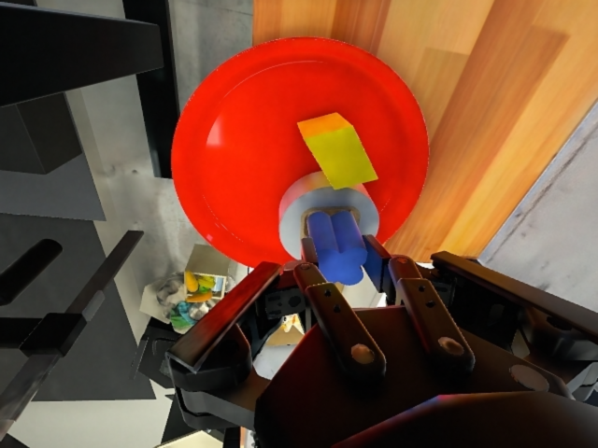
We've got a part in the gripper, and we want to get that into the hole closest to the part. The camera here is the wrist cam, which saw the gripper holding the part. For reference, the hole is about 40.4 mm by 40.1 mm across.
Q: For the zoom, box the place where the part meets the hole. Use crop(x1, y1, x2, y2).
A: crop(280, 180, 380, 280)
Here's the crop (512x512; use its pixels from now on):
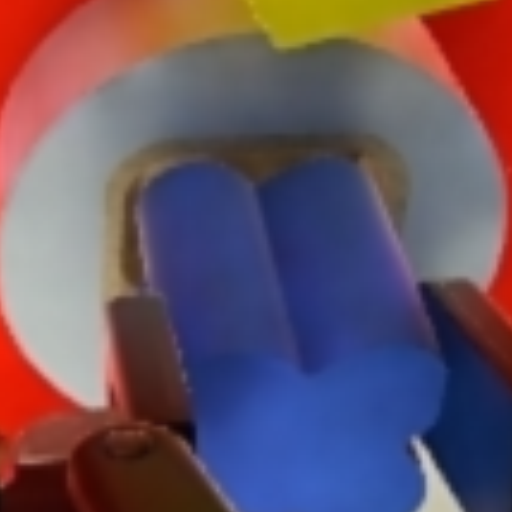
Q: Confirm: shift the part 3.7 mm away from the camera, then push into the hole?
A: Yes. It's already straight, so go ahead.
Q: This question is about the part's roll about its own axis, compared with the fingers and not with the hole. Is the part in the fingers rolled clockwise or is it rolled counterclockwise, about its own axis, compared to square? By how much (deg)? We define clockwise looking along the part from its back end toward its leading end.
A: clockwise, 2°
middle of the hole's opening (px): x=251, y=261
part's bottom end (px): x=251, y=256
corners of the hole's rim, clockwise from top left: x=124, y=153, x=399, y=147, x=362, y=354, x=117, y=363
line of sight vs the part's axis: 40°
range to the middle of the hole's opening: 20.2 cm
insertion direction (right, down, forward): [-0.07, -0.59, 0.80]
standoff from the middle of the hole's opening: 3.4 mm
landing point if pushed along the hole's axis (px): x=248, y=242
